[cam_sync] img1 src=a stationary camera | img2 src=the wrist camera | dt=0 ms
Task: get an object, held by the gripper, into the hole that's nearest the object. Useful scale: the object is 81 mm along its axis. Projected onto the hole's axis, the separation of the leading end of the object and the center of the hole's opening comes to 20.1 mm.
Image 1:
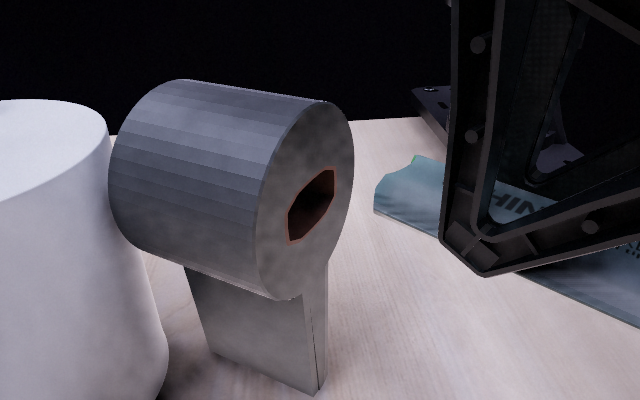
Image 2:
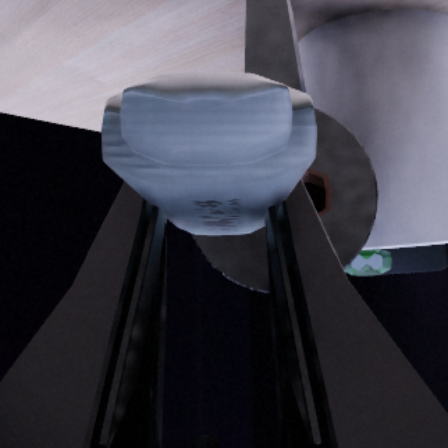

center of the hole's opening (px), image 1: (312, 203)
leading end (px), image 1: (398, 183)
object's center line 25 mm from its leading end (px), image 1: (485, 217)
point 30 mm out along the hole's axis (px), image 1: (417, 231)
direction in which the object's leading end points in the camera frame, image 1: [-0.76, -0.35, 0.54]
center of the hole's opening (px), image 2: (279, 196)
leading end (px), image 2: (221, 209)
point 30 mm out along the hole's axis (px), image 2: (263, 181)
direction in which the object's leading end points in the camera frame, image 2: [-0.02, 0.34, 0.94]
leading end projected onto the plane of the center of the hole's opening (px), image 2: (236, 215)
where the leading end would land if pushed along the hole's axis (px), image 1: (333, 168)
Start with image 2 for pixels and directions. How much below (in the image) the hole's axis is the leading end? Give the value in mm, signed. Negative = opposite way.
5.5
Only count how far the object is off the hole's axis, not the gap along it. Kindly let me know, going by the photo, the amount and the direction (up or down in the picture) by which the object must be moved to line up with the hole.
Up, 5.5 mm
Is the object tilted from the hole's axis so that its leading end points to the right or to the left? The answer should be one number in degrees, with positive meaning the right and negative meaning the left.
-12
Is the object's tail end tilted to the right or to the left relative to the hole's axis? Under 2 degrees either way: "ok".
right
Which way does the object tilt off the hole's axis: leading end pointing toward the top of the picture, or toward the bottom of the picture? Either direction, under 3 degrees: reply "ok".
ok
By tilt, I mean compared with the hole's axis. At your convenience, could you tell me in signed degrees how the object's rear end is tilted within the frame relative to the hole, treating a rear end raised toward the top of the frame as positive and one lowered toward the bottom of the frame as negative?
+2°
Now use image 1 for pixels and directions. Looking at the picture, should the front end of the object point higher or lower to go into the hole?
lower
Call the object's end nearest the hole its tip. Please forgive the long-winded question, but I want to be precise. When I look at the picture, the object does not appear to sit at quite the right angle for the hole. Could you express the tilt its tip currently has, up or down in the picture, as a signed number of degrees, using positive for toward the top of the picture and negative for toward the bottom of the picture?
+8°
